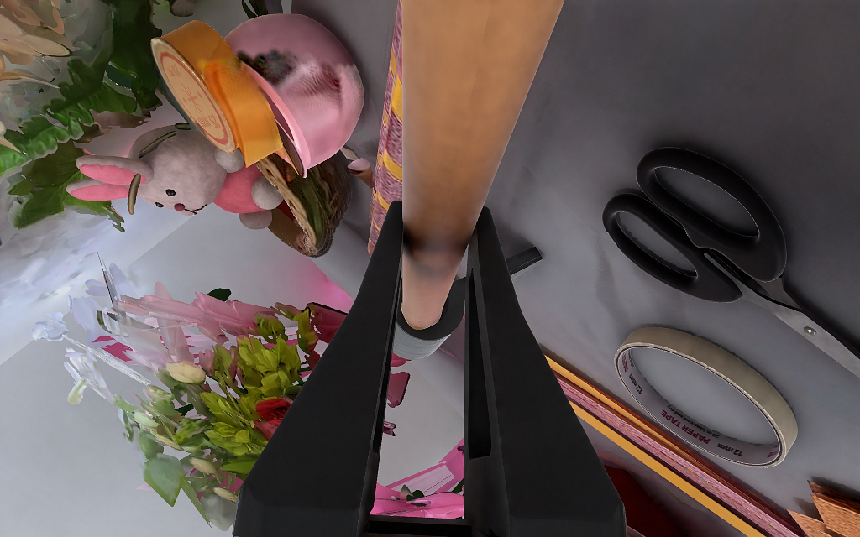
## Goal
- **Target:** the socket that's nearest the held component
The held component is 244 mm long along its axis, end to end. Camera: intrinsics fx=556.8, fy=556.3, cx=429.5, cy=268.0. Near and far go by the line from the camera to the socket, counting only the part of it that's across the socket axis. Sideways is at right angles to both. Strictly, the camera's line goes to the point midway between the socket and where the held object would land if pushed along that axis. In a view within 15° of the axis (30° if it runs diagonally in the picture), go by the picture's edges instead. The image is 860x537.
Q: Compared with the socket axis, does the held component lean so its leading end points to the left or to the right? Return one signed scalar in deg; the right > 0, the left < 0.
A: 3
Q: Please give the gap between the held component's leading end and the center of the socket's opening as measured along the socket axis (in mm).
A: 4.2 mm
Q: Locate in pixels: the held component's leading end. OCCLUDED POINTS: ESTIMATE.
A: (421, 309)
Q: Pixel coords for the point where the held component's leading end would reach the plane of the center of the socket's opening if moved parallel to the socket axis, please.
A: (420, 311)
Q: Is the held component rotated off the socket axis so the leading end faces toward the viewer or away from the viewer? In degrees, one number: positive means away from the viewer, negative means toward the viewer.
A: 7
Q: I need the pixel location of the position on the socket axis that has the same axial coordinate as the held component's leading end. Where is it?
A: (429, 301)
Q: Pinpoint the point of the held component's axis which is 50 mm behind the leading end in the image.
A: (426, 286)
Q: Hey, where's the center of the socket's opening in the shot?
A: (428, 303)
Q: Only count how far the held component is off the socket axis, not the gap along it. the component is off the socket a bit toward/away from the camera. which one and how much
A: toward, 5.2 mm
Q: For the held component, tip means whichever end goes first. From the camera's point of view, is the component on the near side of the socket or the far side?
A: The near side.
